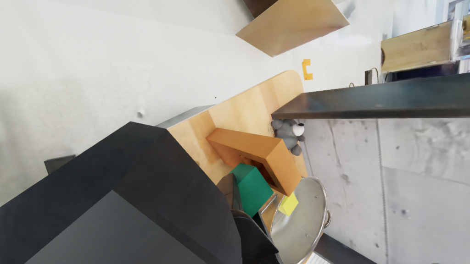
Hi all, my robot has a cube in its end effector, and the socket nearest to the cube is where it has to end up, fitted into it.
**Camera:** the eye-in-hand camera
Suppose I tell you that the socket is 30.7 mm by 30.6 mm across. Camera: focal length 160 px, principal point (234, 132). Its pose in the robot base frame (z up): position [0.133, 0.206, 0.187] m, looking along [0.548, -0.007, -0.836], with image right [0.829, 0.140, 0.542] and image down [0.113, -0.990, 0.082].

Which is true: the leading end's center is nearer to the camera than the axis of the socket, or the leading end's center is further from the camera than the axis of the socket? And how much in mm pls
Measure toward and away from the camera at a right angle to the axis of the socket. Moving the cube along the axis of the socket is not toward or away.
Can't tell exactly from this view: probably between 2.0 mm further and 15.0 mm further. A closer look or another angle would help.

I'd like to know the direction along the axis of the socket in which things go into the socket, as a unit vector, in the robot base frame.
[0.69, 0.73, 0.00]

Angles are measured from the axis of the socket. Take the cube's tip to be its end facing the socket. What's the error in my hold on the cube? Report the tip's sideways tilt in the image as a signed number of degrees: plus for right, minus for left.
4°

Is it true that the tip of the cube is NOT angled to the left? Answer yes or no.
yes

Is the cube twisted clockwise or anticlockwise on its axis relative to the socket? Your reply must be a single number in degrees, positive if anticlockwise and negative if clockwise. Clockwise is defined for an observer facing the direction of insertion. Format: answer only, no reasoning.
+13

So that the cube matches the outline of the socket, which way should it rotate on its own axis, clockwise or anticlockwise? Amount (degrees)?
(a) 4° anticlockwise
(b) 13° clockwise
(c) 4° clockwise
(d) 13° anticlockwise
b

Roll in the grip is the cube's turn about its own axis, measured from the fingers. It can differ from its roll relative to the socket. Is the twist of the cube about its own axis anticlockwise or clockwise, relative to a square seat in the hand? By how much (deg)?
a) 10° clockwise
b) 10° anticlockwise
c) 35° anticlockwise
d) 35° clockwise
b

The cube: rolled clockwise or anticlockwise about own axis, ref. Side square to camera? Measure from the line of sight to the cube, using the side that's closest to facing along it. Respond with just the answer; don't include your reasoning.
clockwise
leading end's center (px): (256, 176)
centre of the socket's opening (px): (257, 170)
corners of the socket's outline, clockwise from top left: (239, 154), (262, 163), (277, 188), (254, 176)
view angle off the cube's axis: 74°
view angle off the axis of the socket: 73°
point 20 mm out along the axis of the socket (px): (243, 188)
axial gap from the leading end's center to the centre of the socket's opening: 3.0 mm
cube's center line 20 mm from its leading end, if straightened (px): (241, 193)
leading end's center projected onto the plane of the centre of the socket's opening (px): (258, 173)
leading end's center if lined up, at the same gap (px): (255, 173)
